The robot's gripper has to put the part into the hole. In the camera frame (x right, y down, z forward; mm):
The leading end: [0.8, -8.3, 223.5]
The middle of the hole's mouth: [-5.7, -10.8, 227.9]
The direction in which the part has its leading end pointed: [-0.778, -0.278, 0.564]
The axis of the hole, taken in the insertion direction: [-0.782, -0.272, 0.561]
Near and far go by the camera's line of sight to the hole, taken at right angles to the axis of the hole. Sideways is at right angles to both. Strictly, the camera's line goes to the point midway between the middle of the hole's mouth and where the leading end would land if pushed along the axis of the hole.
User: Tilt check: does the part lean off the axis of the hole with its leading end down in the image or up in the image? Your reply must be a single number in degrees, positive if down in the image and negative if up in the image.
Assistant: 0
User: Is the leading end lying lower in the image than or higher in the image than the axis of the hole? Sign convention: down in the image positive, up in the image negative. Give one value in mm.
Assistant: 0
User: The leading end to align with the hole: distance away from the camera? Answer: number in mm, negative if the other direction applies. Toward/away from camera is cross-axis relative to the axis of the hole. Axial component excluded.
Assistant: 0
